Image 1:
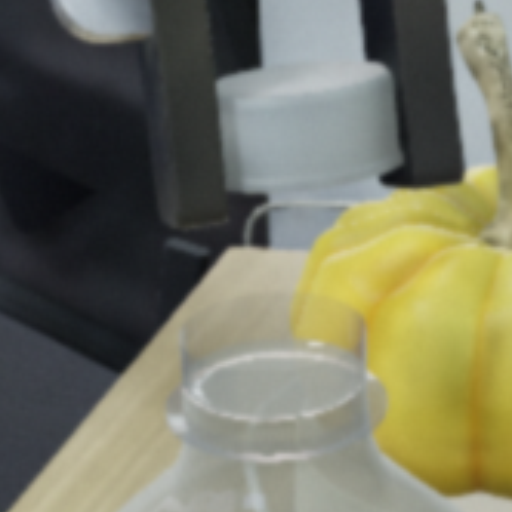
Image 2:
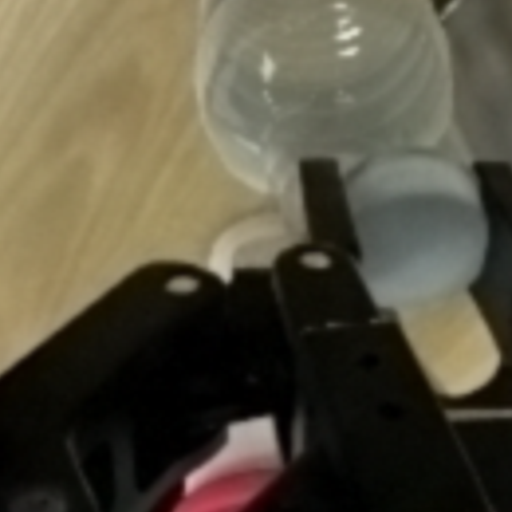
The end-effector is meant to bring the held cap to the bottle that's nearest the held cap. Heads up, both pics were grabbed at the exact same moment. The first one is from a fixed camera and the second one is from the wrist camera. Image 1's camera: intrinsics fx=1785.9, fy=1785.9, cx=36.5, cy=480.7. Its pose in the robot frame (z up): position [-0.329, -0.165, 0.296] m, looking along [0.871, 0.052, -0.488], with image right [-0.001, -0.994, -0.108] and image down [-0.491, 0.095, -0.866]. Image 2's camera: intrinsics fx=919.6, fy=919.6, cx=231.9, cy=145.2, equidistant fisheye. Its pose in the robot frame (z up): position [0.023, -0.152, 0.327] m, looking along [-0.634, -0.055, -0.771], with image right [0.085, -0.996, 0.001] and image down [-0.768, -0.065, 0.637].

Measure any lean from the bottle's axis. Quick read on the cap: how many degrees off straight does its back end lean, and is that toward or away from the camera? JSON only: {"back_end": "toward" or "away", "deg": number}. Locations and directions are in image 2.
{"back_end": "toward", "deg": 7}
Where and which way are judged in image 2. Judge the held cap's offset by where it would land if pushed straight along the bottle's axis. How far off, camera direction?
15.9 mm too close to the camera.
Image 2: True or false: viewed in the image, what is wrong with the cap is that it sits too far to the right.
True
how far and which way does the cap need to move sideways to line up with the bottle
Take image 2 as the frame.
12.5 mm left
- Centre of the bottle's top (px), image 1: [273, 377]
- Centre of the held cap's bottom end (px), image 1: [302, 166]
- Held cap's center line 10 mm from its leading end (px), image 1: [296, 95]
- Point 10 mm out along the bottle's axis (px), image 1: [270, 311]
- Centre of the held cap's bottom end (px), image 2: [406, 212]
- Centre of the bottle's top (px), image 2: [339, 199]
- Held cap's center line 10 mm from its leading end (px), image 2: [414, 246]
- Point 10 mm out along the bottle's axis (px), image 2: [344, 232]
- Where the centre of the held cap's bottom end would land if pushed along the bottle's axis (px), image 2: [389, 133]
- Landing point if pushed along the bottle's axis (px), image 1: [307, 316]
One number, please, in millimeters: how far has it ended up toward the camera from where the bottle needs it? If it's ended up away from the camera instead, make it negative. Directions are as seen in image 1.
-19.5 mm
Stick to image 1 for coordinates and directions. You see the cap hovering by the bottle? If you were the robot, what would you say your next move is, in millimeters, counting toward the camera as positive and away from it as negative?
+19.5 mm
